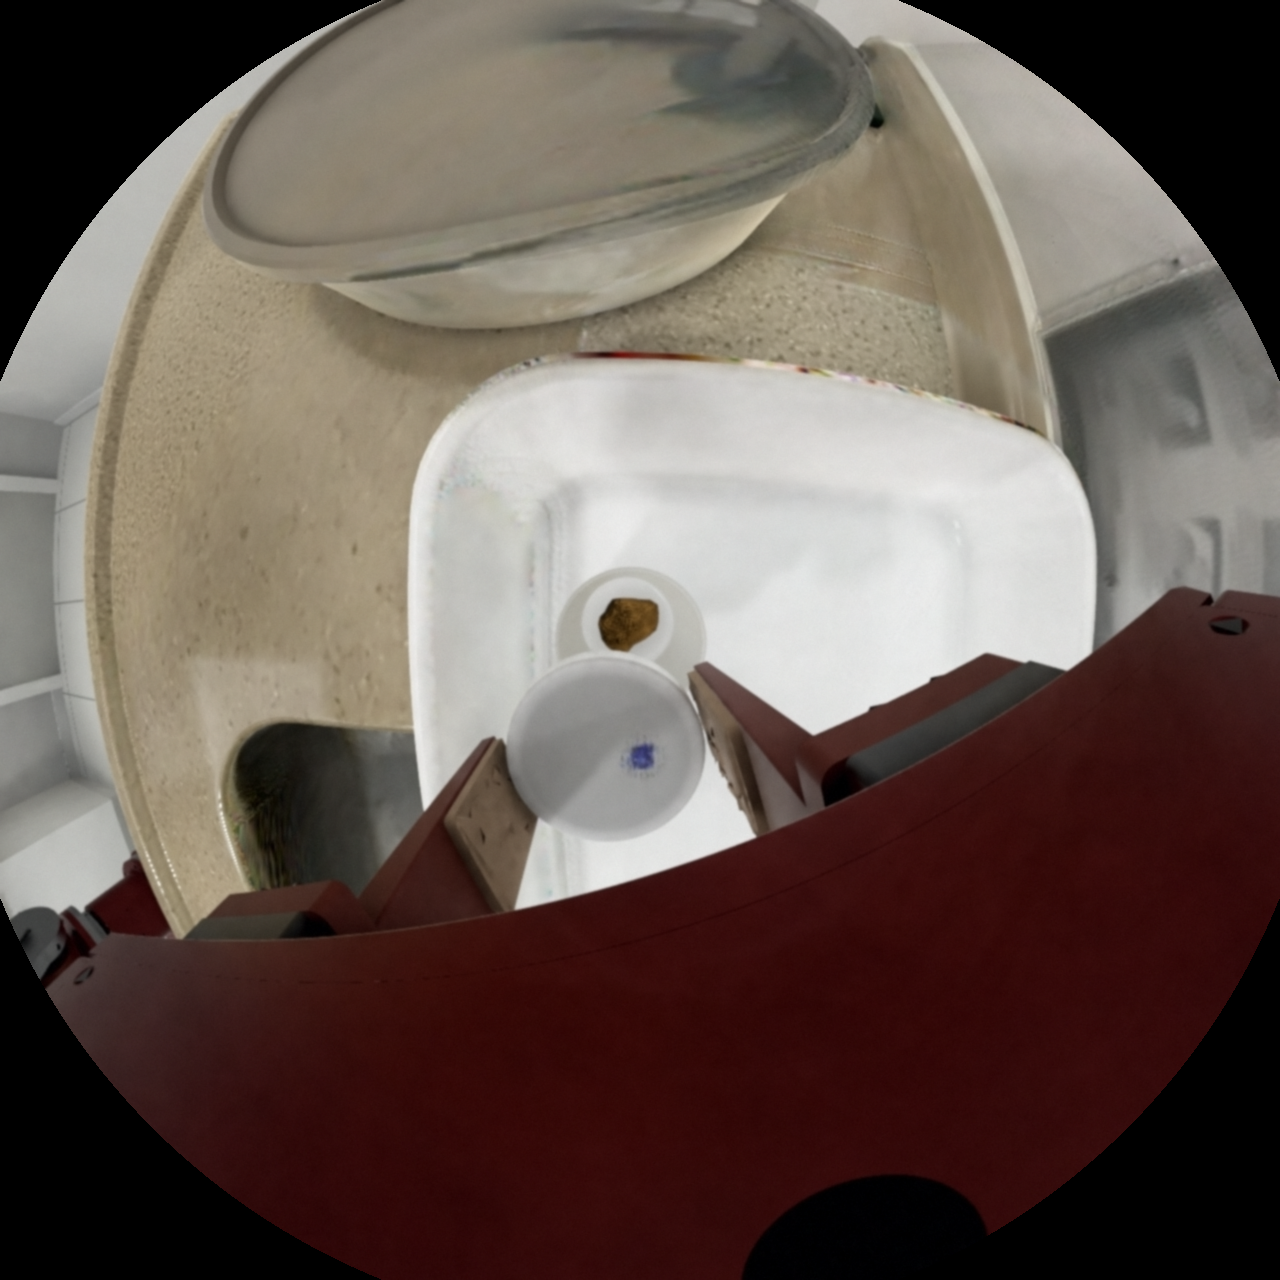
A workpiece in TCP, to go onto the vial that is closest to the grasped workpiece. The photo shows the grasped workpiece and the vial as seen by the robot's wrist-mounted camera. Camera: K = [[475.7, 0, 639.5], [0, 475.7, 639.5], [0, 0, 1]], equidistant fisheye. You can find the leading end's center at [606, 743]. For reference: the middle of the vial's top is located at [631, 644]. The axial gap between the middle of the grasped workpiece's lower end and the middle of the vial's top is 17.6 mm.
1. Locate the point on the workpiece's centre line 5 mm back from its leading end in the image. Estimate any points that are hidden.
[605, 751]
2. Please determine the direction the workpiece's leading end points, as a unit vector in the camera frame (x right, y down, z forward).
[-0.05, -0.13, 0.99]
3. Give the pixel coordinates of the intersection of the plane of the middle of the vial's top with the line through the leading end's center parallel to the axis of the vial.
[607, 720]
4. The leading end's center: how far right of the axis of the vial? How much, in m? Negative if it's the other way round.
-0.006
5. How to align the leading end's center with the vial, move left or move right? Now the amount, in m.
right, 0.006 m
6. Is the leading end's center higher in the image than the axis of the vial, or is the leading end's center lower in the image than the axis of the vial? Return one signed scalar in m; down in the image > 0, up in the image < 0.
+0.020
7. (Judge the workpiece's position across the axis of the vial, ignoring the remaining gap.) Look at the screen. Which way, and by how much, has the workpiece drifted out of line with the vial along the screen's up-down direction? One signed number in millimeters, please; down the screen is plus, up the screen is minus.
+20 mm
